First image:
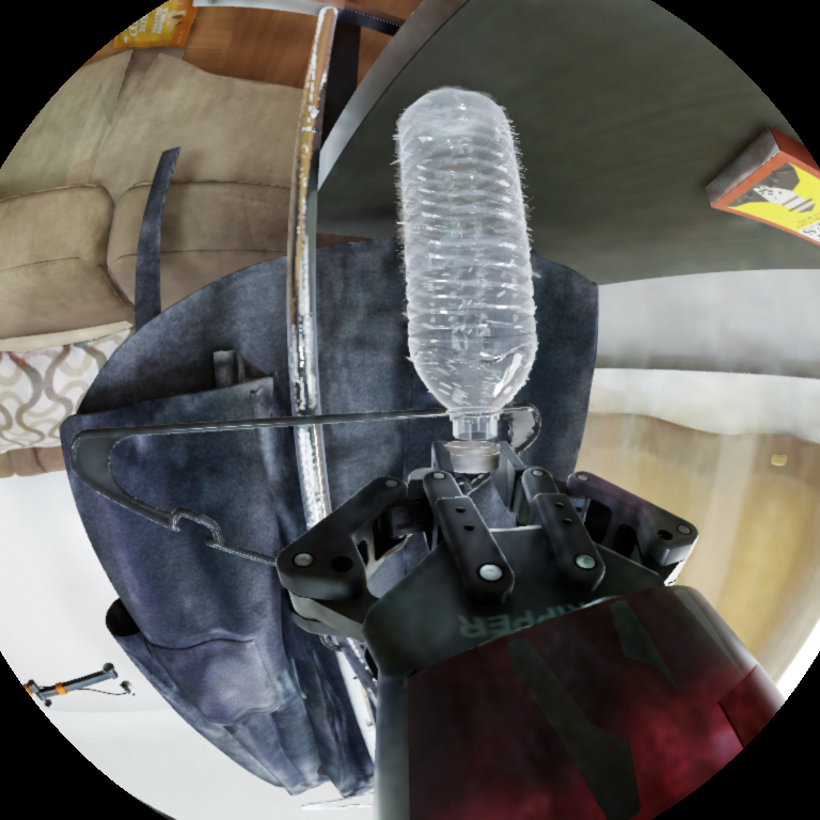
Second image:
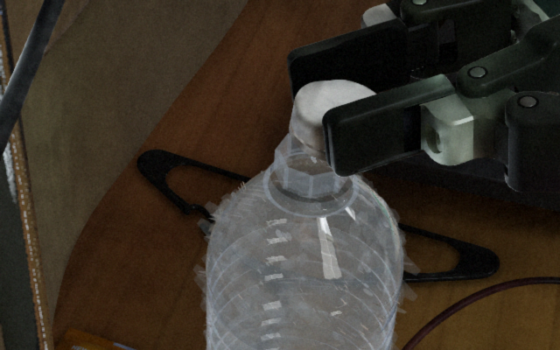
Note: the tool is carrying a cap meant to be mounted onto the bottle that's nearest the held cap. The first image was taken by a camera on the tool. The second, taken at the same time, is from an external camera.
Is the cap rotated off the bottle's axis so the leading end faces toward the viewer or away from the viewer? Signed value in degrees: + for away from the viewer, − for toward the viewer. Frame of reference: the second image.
-4.5
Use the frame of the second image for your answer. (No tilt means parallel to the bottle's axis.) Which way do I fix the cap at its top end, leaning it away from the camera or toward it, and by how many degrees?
Toward the camera, 4.5°
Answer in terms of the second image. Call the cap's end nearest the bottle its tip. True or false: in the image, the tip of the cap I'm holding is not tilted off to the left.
False
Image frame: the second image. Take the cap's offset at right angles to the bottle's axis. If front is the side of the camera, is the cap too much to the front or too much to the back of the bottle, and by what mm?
Too much to the back, 6.1 mm.
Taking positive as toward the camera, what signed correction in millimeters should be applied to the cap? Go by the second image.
+6.1 mm
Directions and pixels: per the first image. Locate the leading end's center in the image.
(471,444)
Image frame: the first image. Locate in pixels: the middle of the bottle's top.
(474,435)
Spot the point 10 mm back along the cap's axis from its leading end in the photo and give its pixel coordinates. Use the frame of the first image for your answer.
(471,464)
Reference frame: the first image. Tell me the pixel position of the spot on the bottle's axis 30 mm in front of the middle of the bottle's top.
(474,489)
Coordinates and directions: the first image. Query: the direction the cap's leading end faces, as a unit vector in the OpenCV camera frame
[0.00, -1.00, -0.03]
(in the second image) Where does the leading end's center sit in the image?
(335,135)
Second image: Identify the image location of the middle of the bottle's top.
(313,153)
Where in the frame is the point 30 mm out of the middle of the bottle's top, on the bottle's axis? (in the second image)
(319,73)
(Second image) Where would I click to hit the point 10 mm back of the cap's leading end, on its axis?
(340,108)
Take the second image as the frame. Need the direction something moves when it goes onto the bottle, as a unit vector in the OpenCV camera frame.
[-0.04, 0.74, 0.67]
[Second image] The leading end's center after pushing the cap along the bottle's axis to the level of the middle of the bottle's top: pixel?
(334,141)
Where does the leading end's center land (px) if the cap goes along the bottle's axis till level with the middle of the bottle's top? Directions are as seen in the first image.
(471,439)
